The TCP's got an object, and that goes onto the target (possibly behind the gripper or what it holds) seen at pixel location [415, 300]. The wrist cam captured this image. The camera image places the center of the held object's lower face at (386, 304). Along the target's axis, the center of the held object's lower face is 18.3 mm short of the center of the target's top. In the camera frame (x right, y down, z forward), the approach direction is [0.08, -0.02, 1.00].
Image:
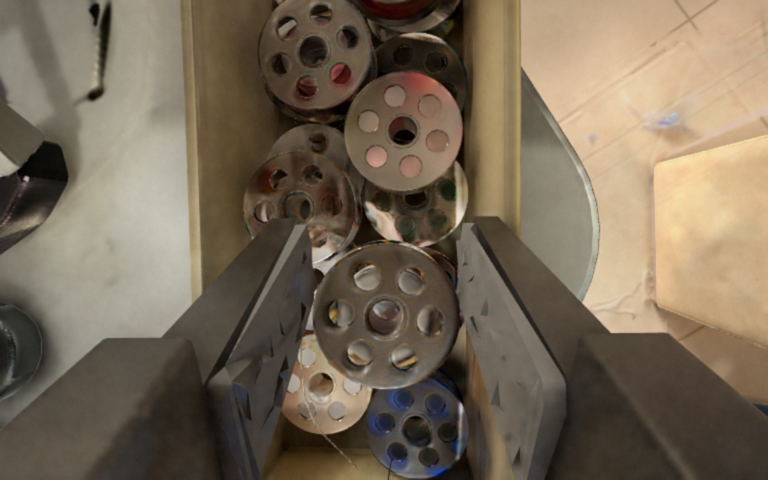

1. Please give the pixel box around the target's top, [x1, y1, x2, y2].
[362, 247, 468, 352]
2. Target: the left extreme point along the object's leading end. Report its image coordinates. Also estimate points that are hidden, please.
(322, 303)
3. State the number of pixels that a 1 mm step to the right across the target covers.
4.0
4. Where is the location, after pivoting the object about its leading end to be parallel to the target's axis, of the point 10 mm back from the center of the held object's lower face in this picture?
(382, 314)
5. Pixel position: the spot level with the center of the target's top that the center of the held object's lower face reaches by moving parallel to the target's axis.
(392, 290)
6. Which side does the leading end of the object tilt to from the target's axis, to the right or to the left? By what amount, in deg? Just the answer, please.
4° left
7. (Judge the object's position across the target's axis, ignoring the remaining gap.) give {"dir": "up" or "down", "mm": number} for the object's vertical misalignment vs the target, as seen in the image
{"dir": "up", "mm": 2}
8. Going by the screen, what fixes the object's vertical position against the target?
Bring it lower
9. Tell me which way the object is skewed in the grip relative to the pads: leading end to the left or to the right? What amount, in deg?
1° right
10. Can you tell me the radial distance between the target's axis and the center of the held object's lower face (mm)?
6
